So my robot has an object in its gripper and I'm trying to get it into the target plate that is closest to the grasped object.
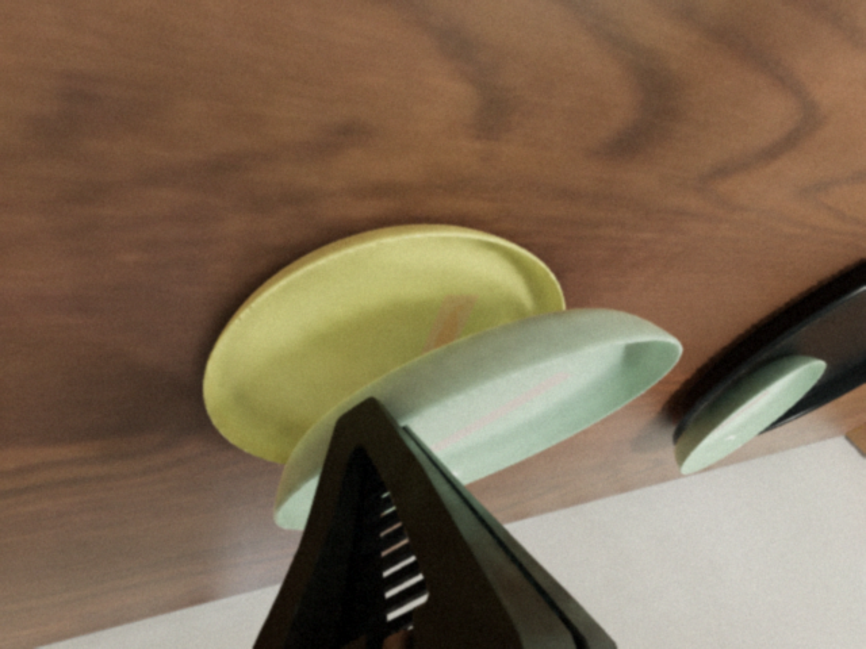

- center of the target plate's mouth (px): (402, 380)
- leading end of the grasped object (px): (466, 405)
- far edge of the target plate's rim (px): (433, 445)
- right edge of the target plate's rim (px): (562, 319)
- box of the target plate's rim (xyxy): [208, 237, 562, 466]
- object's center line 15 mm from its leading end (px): (478, 434)
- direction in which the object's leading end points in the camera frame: [-0.36, -0.82, 0.45]
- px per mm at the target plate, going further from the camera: 1.0
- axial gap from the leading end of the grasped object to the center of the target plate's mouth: 28.7 mm
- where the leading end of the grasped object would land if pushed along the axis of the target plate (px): (447, 360)
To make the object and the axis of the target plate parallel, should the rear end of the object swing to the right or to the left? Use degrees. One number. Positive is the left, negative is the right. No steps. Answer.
1
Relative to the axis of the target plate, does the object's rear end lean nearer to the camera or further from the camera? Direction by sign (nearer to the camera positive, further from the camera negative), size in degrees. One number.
-11
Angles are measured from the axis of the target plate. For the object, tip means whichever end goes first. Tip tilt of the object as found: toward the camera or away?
As found, the tip is tilted 11° toward the camera.
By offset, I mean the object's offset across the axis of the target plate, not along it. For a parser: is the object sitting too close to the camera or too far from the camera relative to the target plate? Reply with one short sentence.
It is too close to the camera.
